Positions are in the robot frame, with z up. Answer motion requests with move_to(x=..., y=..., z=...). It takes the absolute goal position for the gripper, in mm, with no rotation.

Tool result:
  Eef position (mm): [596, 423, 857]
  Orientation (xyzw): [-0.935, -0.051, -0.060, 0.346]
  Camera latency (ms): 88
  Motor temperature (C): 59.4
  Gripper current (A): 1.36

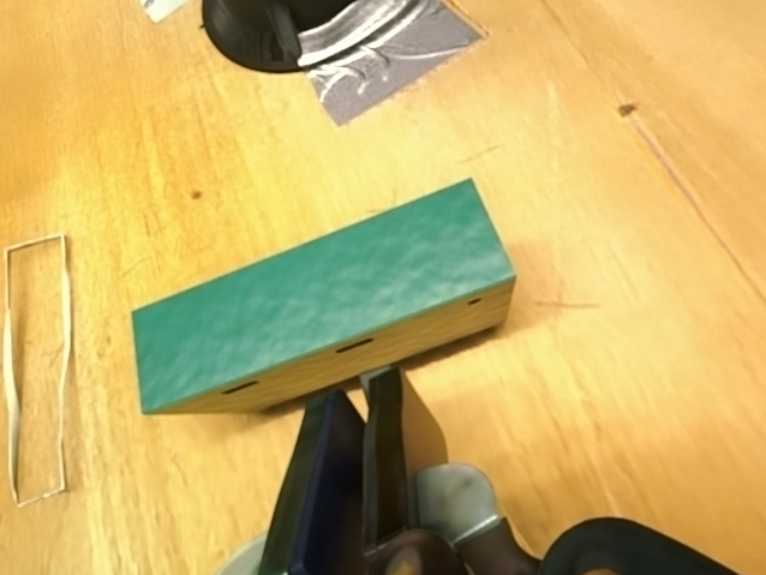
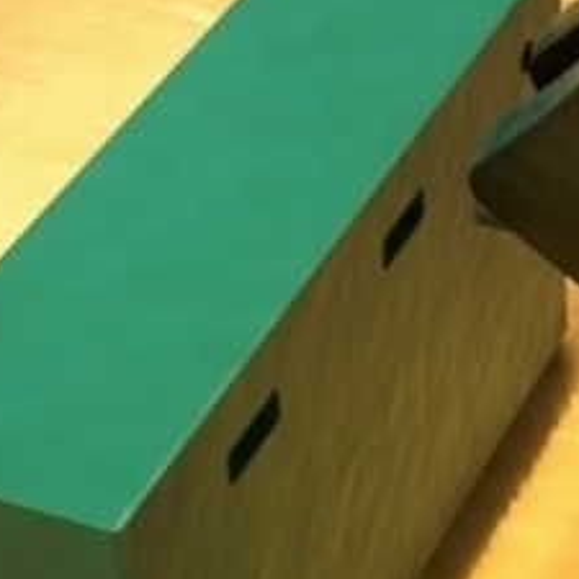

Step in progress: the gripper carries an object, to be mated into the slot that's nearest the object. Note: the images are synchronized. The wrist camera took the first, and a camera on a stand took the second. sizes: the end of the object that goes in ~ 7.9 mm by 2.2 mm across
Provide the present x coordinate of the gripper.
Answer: 596 mm

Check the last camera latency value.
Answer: 88 ms
